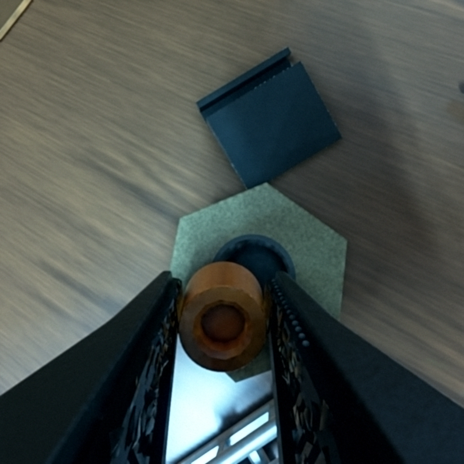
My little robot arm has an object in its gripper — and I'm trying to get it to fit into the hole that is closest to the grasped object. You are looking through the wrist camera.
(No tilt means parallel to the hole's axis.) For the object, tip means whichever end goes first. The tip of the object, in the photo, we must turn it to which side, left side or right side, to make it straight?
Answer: right

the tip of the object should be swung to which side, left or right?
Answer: right

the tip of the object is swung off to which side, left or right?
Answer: left

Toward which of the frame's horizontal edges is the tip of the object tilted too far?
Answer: Toward the top edge

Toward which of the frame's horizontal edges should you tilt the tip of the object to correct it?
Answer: Toward the bottom edge

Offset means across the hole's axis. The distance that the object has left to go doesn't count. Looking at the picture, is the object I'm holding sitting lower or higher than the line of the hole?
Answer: lower

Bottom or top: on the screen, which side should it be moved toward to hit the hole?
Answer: top

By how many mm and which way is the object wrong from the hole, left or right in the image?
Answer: 10.4 mm left

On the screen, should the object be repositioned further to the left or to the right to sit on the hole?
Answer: It should be repositioned further to the right.

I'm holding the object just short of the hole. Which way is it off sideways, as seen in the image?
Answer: Left.
